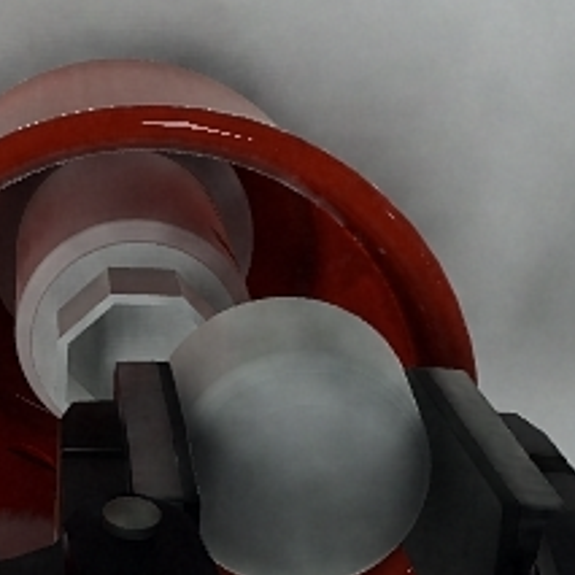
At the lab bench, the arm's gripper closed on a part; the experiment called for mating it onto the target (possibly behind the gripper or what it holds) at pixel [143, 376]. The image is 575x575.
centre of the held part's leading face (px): (280, 419)
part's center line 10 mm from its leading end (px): (294, 457)
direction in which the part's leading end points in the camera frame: [0.02, -0.28, 0.96]
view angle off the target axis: 23°
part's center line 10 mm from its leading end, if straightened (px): (294, 456)
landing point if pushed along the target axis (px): (248, 336)
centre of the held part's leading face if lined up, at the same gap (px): (158, 464)

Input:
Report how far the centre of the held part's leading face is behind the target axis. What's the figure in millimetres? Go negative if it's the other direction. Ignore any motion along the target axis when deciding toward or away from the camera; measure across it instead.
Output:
-2

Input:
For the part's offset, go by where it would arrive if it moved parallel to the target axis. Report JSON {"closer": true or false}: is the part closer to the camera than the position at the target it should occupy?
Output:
{"closer": true}
